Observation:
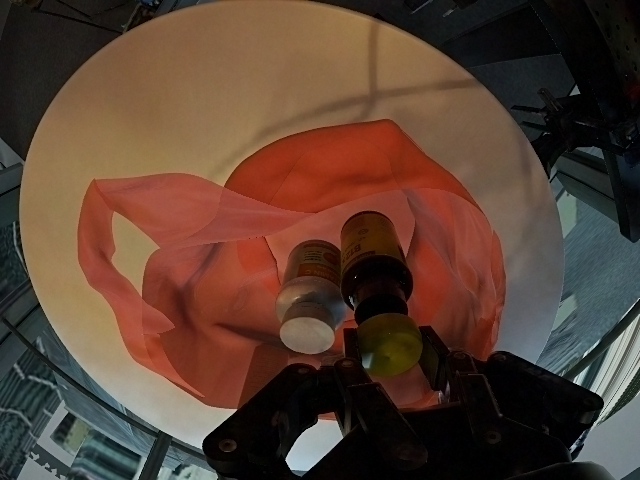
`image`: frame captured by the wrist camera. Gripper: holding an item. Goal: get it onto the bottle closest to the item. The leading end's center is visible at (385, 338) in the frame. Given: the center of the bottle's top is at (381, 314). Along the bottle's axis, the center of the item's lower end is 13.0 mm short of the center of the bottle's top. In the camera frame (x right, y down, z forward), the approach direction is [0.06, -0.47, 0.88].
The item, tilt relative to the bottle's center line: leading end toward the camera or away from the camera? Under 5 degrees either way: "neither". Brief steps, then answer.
If it were straight, the item would be seen about 48° from end-on
It's seen about 47° from end-on
Its back end leans 48 - 47 = 1° toward the camera, so its leading end points away from the camera
Answer: neither
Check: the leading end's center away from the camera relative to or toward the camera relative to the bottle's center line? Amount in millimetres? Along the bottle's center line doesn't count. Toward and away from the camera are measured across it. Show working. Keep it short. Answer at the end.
Leading end at (385, 338), bottle at (381, 314)
Gap along the axis ≈ 13.0 mm
Pushed straight on, it lands at (383, 323)
Its miss has a component of 8.4 px away from the camera
Scale that way ≈ 1.16 px/mm
Offset = 8.4 / 1.16 = 7.2 mm
Answer: away, 7.2 mm
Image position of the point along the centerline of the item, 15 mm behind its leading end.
(389, 357)
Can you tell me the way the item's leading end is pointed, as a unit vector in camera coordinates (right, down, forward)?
[0.01, -0.45, 0.89]
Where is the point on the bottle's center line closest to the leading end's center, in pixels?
(383, 330)
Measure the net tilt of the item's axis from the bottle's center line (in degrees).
3 degrees
